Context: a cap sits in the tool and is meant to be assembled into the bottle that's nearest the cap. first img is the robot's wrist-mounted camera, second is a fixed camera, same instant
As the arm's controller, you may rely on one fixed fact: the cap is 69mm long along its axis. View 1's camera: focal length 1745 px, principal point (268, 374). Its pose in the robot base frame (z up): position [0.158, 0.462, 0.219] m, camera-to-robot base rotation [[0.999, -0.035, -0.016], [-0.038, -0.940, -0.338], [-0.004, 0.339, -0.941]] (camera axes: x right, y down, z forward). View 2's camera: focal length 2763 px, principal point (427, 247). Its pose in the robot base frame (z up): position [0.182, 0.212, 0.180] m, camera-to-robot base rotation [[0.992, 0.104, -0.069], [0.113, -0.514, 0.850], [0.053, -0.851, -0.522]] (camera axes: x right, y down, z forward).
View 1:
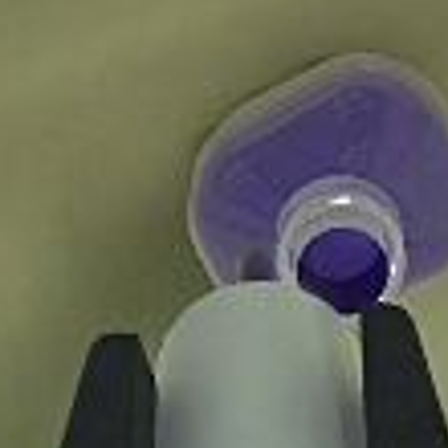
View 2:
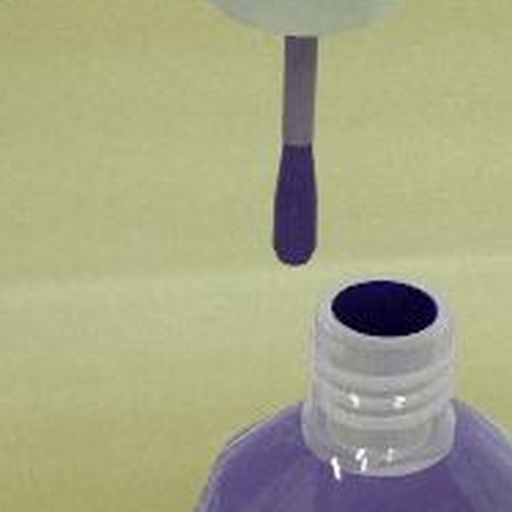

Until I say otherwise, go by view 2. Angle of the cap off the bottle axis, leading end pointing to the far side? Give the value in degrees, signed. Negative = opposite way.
5
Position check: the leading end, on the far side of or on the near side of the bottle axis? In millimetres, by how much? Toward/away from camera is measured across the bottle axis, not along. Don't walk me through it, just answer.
3.4 mm to the far side
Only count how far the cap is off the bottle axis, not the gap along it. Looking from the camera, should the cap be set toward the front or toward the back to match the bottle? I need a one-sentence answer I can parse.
It should be set toward the front.
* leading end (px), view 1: (257, 259)
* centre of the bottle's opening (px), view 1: (343, 272)
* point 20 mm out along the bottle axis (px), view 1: (351, 335)
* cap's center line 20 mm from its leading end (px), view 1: (259, 339)
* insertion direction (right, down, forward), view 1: [0.00, -0.34, 0.94]
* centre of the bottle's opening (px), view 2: (384, 307)
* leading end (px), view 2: (293, 256)
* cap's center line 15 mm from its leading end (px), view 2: (298, 112)
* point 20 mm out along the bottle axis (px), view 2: (395, 103)
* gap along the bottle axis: 2.6 mm
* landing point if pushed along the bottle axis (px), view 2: (293, 282)
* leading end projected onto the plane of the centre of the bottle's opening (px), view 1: (258, 251)
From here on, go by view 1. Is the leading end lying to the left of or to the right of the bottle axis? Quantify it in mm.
8.4 mm left
